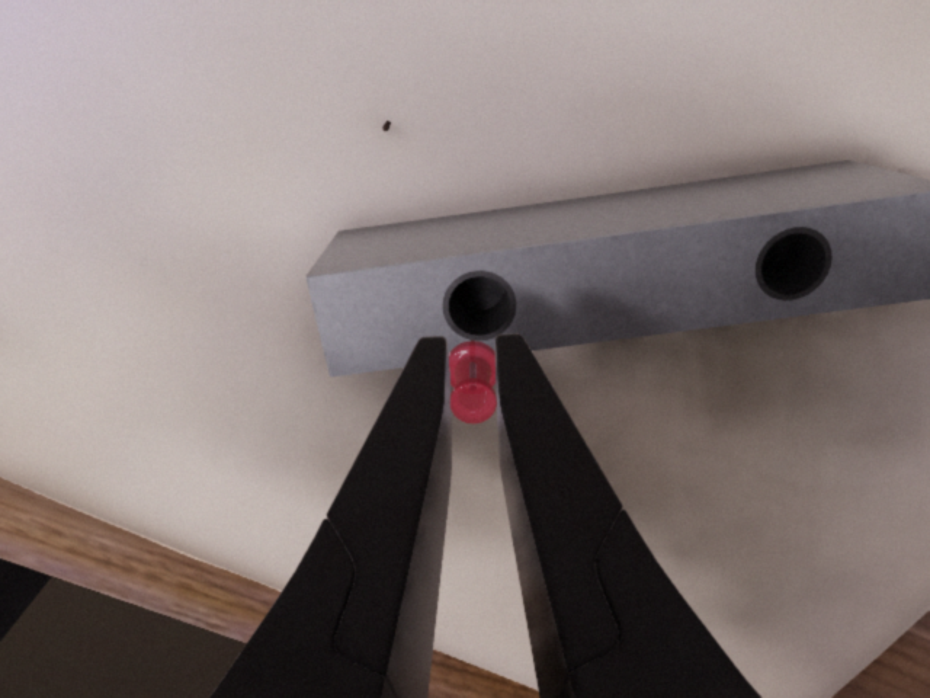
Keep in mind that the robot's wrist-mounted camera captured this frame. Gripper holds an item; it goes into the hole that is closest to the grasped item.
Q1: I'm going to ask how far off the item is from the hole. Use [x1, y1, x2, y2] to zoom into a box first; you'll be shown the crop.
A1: [370, 230, 570, 430]
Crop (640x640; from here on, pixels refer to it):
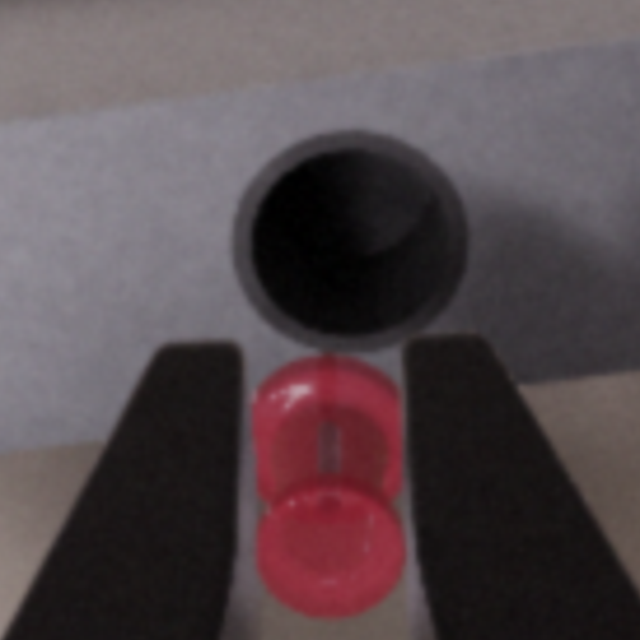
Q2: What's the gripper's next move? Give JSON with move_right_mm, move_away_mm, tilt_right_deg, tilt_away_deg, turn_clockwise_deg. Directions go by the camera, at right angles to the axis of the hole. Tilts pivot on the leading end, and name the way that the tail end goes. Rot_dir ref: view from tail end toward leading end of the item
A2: {"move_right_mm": 1.8, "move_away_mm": -0.7, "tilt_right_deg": 1, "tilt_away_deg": -1, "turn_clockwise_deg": 0}
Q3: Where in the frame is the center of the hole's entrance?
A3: (350, 244)
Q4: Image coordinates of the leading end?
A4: (326, 345)
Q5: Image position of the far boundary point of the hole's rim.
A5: (355, 336)
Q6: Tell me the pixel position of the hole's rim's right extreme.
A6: (450, 238)
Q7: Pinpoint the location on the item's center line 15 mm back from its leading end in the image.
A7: (328, 463)
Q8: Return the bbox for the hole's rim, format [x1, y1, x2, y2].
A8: [251, 150, 449, 336]
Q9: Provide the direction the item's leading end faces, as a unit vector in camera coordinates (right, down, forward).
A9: [0.00, -0.40, 0.92]
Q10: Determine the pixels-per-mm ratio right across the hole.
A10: 16.3
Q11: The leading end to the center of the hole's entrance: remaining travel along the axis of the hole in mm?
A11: 15 mm
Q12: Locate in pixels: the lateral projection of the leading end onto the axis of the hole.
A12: (357, 332)
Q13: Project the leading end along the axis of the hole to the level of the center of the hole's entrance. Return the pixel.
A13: (322, 257)
